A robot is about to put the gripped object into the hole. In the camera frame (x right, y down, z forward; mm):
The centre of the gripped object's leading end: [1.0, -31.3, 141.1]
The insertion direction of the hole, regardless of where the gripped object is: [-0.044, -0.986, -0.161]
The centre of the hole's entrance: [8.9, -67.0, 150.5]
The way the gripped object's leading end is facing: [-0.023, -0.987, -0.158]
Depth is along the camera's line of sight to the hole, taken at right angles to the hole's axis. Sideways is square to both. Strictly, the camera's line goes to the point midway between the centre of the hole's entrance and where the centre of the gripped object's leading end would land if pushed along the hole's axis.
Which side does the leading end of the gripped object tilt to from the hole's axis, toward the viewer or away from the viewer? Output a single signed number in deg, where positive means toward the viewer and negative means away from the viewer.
0
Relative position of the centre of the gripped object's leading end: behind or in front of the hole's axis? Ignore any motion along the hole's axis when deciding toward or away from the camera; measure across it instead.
In front
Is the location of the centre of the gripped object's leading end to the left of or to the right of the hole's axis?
Left
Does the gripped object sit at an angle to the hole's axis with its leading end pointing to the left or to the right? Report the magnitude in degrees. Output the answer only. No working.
Right, 1°
